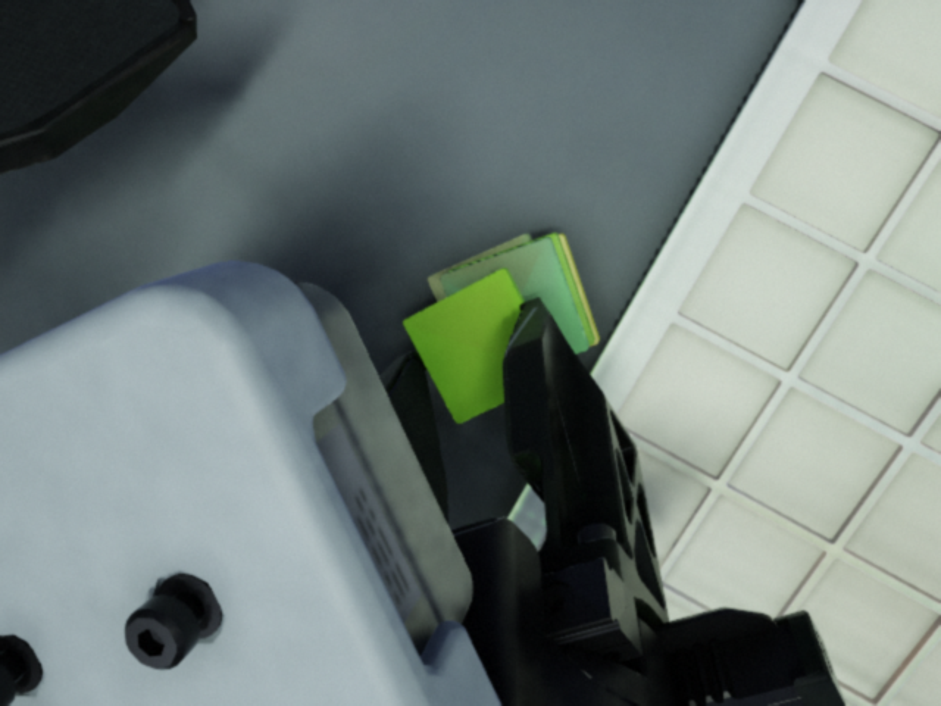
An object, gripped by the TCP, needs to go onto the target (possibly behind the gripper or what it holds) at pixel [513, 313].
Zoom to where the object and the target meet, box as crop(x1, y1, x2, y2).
crop(330, 150, 690, 510)
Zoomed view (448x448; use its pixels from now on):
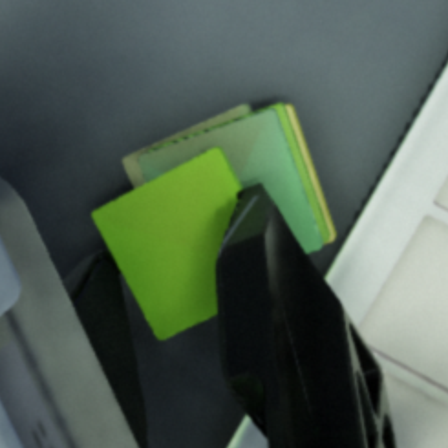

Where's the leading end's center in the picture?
(191, 243)

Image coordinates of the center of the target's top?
(228, 202)

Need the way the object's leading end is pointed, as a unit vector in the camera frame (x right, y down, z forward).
[0.23, -0.21, 0.95]

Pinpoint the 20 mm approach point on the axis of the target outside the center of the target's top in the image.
(209, 225)

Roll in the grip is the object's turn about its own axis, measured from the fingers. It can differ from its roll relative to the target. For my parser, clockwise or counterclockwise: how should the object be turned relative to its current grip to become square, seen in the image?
clockwise

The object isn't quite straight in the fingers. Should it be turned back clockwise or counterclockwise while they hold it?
It should be turned back clockwise, 6 degrees.

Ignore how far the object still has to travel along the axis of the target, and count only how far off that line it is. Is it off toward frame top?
No

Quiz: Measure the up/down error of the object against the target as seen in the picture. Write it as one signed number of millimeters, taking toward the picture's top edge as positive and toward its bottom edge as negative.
-7 mm

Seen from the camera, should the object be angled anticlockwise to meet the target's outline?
No

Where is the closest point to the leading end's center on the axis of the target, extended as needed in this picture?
(226, 205)

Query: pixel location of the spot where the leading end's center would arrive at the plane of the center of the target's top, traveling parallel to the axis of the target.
(194, 239)

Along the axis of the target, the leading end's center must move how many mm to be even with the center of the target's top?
Hard to tell from nearly end-on: probably 0 to 19 mm. A look from the side would help.

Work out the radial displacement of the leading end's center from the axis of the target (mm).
10 mm
